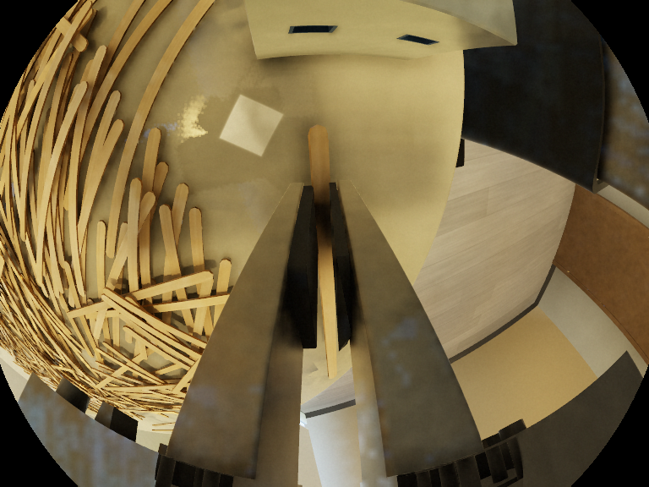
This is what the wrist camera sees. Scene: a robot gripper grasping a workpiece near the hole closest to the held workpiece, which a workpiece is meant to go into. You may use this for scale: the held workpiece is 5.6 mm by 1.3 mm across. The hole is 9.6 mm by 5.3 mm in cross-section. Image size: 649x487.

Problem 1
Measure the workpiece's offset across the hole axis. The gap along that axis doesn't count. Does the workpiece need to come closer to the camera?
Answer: Yes.
